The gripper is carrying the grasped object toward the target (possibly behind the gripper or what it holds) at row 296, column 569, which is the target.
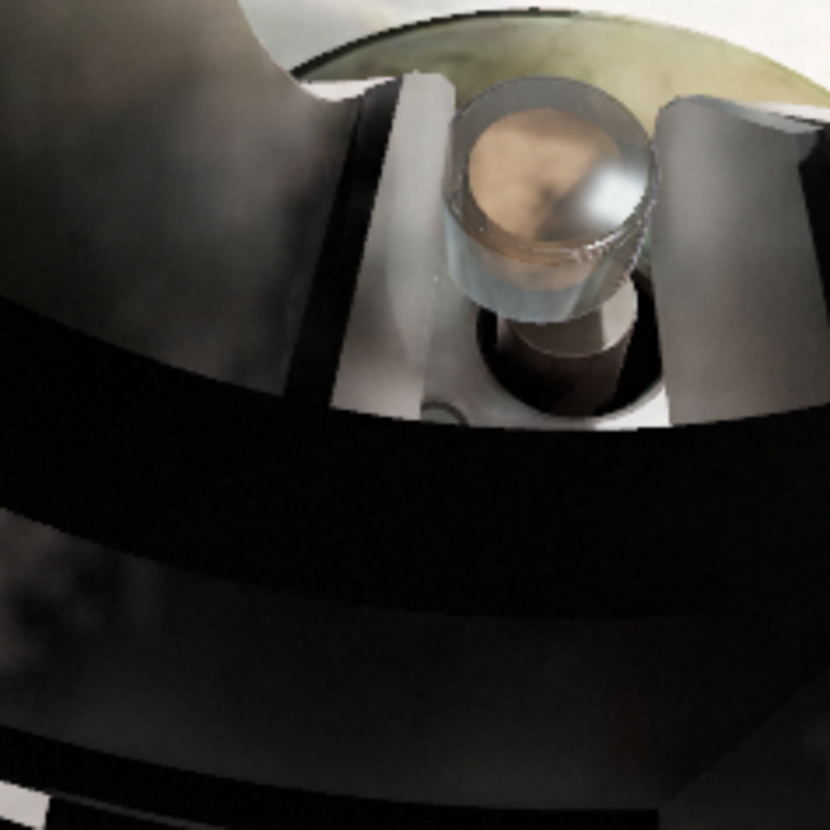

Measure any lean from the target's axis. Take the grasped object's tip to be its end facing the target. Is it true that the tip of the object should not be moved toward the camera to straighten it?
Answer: No
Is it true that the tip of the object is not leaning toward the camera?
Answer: Yes
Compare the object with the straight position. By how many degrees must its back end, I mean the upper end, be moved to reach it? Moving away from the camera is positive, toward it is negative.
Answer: +5°
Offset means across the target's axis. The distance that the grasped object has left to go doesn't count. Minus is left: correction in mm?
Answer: 5.0 mm
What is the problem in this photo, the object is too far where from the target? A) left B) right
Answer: A
